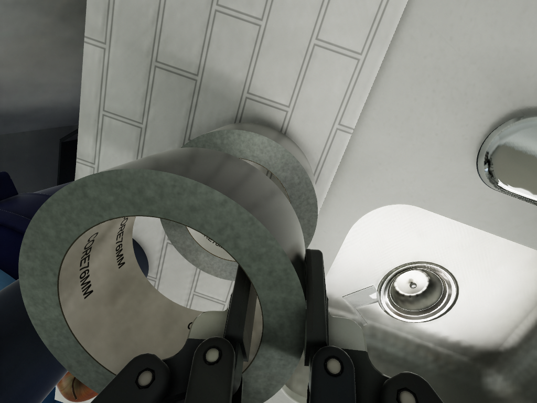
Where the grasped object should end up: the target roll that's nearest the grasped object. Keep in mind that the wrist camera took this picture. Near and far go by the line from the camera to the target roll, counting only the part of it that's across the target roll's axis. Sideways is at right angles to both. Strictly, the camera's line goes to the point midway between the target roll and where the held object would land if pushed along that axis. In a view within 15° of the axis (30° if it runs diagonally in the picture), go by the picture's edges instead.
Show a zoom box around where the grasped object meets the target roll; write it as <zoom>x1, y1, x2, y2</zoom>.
<zoom>60, 40, 370, 350</zoom>
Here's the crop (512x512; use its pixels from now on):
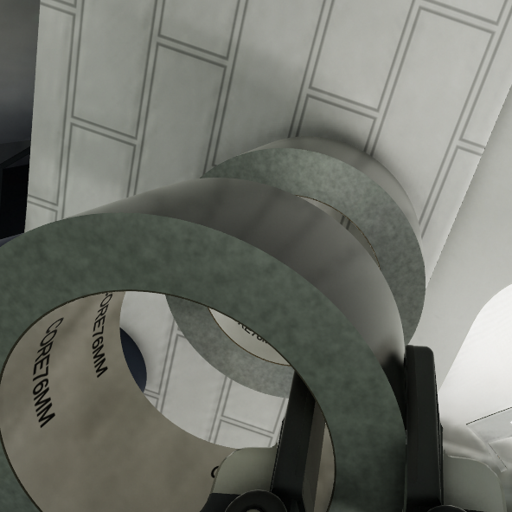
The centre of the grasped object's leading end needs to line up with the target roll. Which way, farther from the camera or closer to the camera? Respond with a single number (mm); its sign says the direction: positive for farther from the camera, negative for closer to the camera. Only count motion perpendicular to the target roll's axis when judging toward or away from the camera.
-3.7
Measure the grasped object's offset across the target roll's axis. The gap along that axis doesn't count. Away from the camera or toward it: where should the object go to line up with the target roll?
Toward it
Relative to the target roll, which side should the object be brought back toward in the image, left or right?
Right
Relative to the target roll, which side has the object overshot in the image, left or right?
Left
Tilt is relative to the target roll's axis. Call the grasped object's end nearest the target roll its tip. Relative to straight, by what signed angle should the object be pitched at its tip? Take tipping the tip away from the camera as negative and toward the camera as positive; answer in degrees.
+2°
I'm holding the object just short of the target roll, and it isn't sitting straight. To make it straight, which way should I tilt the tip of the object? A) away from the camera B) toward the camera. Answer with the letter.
B
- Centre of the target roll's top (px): (289, 285)
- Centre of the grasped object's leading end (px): (235, 349)
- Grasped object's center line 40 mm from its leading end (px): (180, 428)
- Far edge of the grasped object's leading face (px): (167, 461)
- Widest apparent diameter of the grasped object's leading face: 344 px
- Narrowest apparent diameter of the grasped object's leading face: 294 px
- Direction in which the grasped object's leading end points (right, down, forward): [0.11, -0.31, 0.94]
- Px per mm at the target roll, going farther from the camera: 2.1
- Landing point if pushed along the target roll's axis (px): (275, 286)
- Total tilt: 2°
